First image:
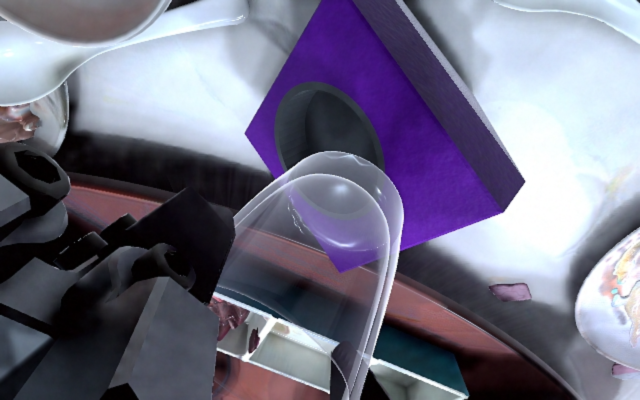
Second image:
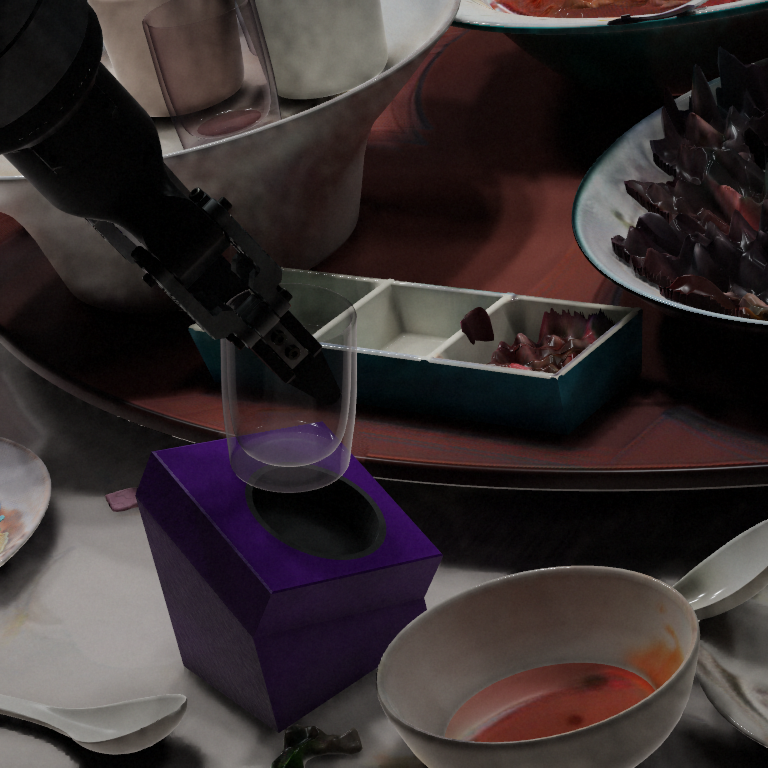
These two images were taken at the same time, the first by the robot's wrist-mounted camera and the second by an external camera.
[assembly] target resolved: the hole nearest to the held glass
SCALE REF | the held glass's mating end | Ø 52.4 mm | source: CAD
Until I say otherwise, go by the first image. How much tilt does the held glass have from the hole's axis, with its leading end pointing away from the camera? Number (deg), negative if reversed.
14

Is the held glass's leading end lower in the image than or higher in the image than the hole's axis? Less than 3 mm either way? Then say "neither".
lower

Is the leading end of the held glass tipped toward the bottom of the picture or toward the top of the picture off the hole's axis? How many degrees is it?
up, 14°

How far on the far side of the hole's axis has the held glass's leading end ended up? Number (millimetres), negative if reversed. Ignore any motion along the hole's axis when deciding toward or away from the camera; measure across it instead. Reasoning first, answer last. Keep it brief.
The first image: leading end at (342, 205), hole at (323, 156)
The second image: leading end at (289, 462), hole at (316, 510)
Let g be the gap along the axis, d the offset away from the first image's camera, and s the offset downward in the first image
s ≈ 21.6 mm
In the first image it looks 2.1 mm out along the axis: 0.74 g + 0.67 d - 0.07 s = 2.1
In the second image it looks -17.5 mm across the axis (right is positive): 0.71 d - 0.7 s = -17.5
Solving: g = 7.9 mm, d = -3.4 mm
Answer: -3.4
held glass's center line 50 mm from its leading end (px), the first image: (285, 301)
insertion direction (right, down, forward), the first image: [0.66, -0.43, 0.62]
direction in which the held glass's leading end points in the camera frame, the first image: [0.38, -0.53, 0.76]
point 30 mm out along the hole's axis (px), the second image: (339, 453)
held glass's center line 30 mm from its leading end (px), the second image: (289, 398)
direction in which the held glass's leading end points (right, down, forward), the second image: [-0.01, 0.86, 0.50]
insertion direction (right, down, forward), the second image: [-0.33, 0.78, 0.54]
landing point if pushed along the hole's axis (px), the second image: (284, 476)
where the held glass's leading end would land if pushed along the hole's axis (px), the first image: (354, 197)

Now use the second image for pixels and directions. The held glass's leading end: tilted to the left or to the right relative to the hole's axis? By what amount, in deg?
right, 19°

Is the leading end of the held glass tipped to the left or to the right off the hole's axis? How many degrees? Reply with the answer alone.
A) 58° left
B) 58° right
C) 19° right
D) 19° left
C
